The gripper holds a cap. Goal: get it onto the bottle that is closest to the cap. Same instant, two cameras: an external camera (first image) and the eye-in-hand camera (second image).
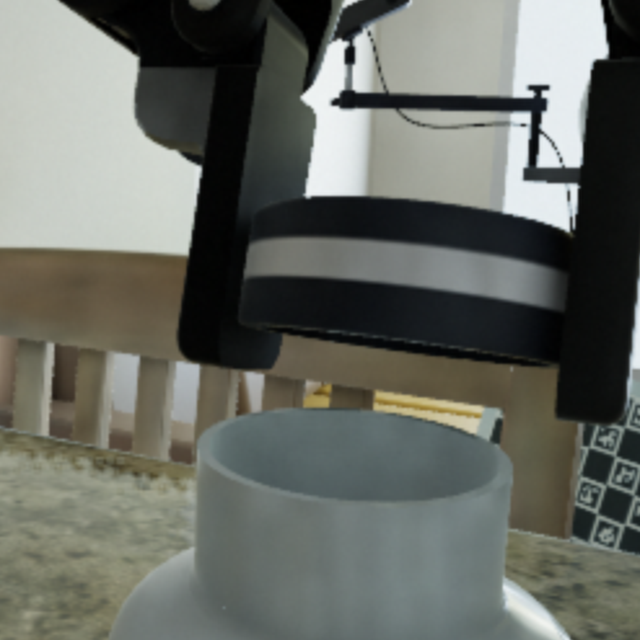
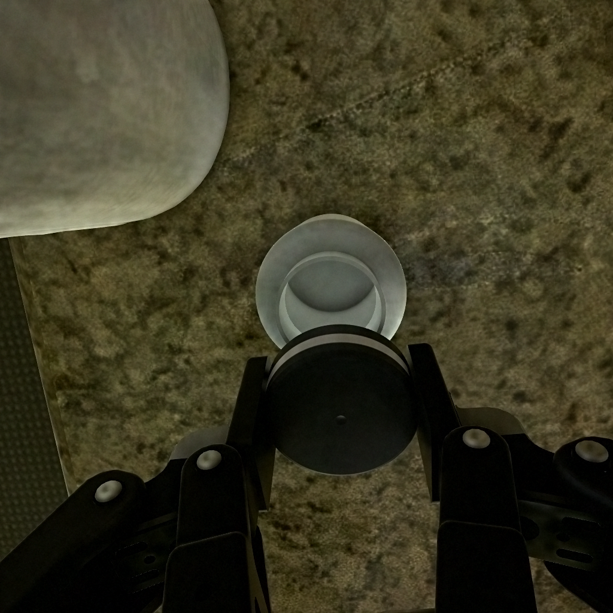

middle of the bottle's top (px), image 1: (350, 448)
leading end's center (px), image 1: (399, 346)
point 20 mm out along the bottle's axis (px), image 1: (361, 255)
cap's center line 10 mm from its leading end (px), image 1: (409, 265)
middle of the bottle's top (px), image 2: (329, 311)
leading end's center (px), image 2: (339, 386)
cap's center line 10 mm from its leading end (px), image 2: (340, 408)
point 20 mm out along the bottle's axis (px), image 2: (329, 330)
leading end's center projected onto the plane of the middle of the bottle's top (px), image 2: (339, 376)
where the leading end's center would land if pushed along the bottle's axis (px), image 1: (395, 404)
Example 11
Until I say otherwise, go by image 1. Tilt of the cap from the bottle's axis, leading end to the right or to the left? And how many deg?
4° left
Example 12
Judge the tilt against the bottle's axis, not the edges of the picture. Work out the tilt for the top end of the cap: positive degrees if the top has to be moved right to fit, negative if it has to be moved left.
-4°
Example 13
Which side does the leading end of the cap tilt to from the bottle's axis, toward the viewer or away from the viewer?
toward
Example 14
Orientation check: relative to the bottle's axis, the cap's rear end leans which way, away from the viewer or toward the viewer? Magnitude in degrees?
13° away
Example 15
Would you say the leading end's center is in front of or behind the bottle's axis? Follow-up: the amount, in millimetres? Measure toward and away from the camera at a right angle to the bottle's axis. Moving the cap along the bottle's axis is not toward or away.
19 mm behind
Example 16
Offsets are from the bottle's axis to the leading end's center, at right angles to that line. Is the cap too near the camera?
No
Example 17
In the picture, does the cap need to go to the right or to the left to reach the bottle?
It needs to go to the left.
